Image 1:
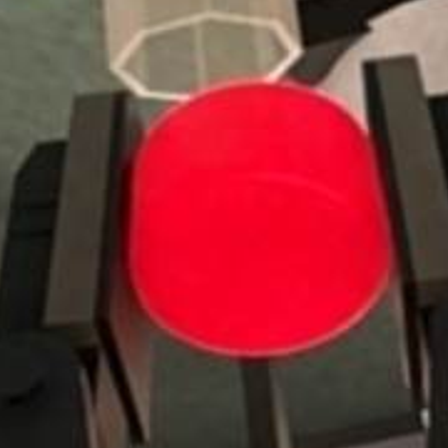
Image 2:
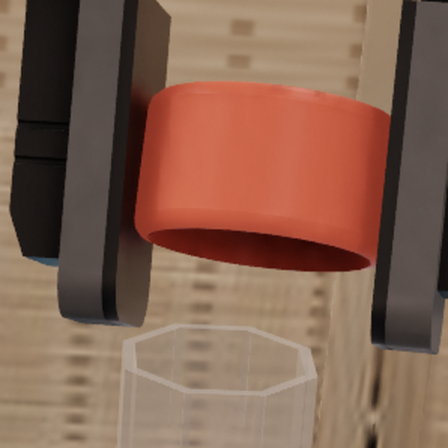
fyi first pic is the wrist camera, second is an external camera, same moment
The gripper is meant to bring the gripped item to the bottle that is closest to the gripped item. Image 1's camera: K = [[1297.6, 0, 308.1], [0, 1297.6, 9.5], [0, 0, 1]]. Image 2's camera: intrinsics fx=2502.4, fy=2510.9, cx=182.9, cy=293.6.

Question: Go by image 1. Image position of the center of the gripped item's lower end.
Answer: (255, 172)
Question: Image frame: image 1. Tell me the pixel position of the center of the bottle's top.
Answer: (207, 60)
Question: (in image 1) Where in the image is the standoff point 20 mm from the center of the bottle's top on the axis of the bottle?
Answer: (224, 210)
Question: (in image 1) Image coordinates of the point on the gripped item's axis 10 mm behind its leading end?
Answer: (259, 229)
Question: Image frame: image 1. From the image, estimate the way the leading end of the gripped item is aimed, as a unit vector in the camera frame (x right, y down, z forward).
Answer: [-0.08, -0.55, 0.83]
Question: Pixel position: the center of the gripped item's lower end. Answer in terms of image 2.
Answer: (259, 250)
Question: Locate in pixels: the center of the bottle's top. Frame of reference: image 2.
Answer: (219, 358)
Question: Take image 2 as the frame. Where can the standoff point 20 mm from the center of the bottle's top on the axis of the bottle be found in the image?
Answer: (231, 195)
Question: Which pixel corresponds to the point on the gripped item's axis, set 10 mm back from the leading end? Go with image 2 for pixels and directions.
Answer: (269, 165)
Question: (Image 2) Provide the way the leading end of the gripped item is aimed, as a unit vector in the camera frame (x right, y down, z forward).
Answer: [-0.13, 0.98, -0.13]
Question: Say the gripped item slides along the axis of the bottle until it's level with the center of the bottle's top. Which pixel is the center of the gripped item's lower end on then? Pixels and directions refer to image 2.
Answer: (249, 370)
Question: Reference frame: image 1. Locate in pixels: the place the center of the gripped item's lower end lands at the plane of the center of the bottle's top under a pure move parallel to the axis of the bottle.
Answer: (241, 65)
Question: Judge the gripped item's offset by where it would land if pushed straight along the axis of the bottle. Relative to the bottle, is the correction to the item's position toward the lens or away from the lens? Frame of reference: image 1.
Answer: Toward the lens
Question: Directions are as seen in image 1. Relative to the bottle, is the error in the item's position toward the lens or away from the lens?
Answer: Away from the lens
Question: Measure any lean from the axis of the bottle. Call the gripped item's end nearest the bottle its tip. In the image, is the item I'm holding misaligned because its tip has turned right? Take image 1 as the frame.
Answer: Yes
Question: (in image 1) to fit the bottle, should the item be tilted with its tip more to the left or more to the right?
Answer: left
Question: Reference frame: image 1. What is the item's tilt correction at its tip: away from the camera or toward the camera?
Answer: The tip needs 27° toward the camera.
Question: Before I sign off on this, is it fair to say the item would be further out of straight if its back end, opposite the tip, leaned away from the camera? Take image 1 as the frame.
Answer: No
